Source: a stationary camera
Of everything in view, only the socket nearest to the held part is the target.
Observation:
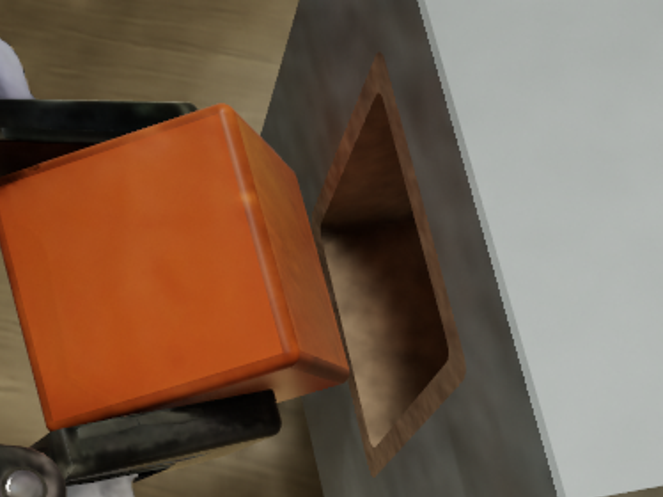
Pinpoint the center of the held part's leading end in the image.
(298, 253)
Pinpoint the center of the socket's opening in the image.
(375, 283)
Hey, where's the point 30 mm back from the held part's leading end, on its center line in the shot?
(123, 307)
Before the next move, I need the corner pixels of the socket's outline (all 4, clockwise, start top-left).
(379, 86), (451, 356), (372, 450), (318, 227)
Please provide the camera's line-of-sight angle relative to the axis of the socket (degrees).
71°
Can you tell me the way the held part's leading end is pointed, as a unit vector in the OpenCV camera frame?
[0.95, -0.27, -0.15]
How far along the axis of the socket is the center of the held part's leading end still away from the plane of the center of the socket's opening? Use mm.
11.2 mm
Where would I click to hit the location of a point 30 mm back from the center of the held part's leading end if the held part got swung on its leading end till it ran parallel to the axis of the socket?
(104, 272)
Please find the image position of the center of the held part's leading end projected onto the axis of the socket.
(307, 290)
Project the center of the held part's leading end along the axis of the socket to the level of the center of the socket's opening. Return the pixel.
(365, 247)
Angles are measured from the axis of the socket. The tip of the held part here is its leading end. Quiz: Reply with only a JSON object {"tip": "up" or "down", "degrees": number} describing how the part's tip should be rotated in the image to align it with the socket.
{"tip": "down", "degrees": 11}
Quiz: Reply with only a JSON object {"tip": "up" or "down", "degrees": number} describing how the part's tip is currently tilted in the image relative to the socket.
{"tip": "up", "degrees": 11}
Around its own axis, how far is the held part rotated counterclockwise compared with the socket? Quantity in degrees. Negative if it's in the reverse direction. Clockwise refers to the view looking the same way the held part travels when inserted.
-11
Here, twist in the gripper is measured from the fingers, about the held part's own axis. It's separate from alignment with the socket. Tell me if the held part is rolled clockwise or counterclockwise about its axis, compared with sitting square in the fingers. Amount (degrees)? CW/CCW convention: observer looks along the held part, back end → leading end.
Clockwise, 1°
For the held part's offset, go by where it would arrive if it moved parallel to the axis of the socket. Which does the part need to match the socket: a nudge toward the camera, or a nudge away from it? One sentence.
It needs a nudge toward the camera.
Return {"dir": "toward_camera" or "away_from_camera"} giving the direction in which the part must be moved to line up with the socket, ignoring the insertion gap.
{"dir": "toward_camera"}
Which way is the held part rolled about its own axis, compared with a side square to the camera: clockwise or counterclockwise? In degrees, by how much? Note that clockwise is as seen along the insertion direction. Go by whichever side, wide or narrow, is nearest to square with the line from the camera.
Counterclockwise, 14°
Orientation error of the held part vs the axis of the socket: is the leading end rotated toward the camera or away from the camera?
Toward
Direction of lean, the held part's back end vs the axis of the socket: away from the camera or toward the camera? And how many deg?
Away, 26°
